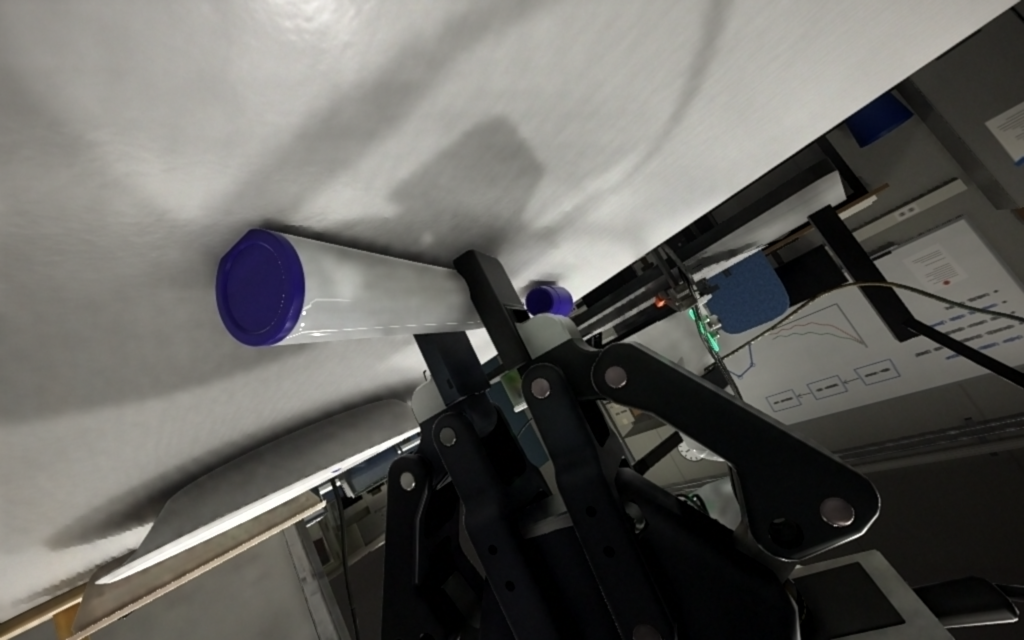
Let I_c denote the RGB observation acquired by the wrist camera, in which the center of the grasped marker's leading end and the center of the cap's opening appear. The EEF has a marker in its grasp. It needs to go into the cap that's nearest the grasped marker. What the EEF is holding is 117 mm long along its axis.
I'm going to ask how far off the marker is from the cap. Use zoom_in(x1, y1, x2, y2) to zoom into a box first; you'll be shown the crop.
zoom_in(480, 260, 580, 360)
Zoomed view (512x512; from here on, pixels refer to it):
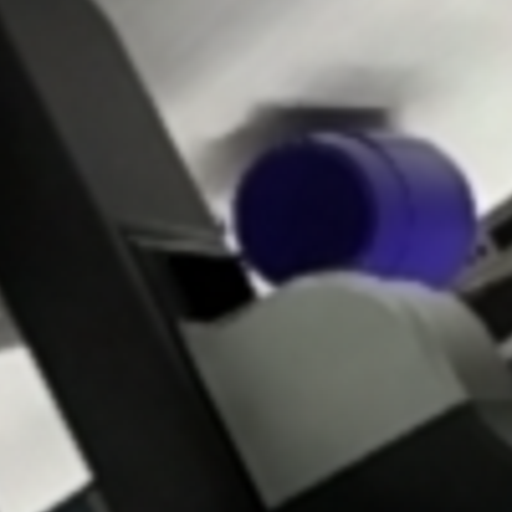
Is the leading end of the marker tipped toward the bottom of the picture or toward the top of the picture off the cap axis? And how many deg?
Unclear from this view: probably between 10.0° up and 30.0° down. A closer look or another angle would help.
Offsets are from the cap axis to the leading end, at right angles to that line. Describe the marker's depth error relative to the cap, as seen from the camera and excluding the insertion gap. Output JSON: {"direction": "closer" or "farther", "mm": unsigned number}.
{"direction": "farther", "mm": 3}
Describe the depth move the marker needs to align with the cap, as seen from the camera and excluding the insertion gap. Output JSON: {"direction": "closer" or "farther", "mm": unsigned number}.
{"direction": "closer", "mm": 3}
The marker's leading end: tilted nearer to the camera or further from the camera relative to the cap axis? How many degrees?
Unclear from this view: somewhere between 23.0° nearer and 18.0° further. A closer look or another angle would help.
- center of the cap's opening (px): (303, 217)
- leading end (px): (213, 237)
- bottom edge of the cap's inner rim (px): (301, 285)
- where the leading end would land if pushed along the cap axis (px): (273, 238)
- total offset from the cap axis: 3 mm
